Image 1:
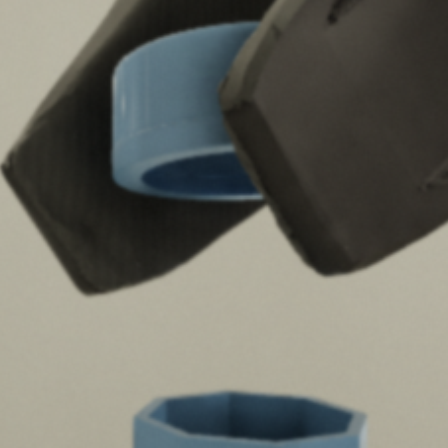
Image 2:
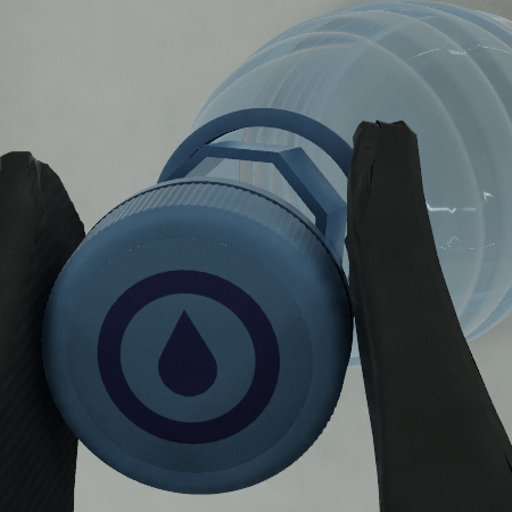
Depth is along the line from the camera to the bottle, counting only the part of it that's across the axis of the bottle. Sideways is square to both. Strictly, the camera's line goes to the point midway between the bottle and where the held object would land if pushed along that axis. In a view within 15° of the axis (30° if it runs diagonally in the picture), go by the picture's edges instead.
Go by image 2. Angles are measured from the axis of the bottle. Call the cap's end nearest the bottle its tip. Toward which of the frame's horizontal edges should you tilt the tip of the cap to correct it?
Toward the bottom edge

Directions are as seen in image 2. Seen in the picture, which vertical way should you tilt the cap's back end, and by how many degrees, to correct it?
Up, 11°

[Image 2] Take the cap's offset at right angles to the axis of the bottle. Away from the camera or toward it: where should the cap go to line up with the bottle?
Away from it

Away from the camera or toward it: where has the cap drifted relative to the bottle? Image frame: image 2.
Toward it

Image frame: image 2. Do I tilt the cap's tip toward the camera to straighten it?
Yes.

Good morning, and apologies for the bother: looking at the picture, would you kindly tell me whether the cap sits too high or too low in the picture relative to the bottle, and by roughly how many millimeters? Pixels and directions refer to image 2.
Too low, by 7.0 mm
